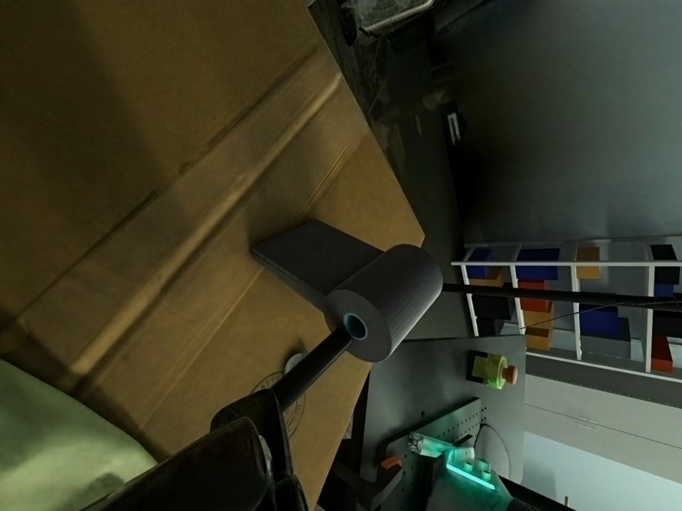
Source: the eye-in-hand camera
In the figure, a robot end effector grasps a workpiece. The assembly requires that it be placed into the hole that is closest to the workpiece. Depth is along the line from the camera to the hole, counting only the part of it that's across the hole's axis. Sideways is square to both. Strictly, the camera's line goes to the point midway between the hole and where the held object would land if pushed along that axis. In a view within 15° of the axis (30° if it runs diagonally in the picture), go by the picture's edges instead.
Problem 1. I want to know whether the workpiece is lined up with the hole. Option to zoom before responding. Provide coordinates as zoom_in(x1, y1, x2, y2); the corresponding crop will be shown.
zoom_in(270, 310, 380, 420)
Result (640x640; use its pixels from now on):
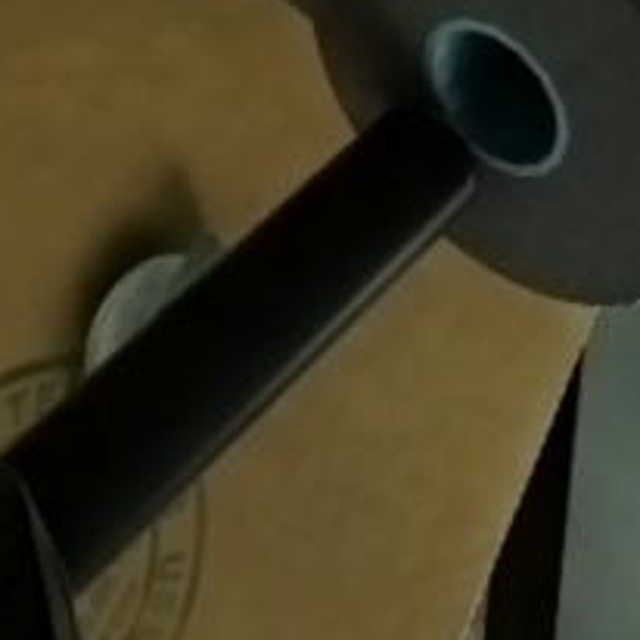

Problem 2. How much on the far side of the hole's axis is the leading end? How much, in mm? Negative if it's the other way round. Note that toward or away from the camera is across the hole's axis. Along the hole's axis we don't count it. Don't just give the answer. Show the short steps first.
Leading end at x=440, y=147, hole at x=493, y=98
Gap along the axis ≈ 1.1 mm
Pushed straight in, it lands at x=448, y=140
Its miss has a component of 61.7 px further from the camera
Scale that way ≈ 7.2 px/mm
Offset = 61.7 / 7.2 = 8.6 mm
So: +8.6

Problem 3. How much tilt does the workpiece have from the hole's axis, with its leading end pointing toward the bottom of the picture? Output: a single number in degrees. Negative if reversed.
0

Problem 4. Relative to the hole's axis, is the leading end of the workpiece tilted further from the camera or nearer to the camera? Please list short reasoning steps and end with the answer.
Leading end at x=440, y=147
30 mm back along its center line: x=175, y=398
If it were straight, that would be at x=181, y=389
The difference has a component of 10.7 px further from the camera
At about 5.91 px/mm, that's 10.7 / 5.91 = 1.8 mm
Its tail end leans asin(1.8 / 30) = 3° that way, so its leading end points nearer to the camera
So: nearer

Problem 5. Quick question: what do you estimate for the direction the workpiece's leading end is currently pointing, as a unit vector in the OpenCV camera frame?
[0.64, -0.42, 0.64]

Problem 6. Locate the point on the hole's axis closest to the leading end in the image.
x=485, y=106

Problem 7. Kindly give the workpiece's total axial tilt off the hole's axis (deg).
3
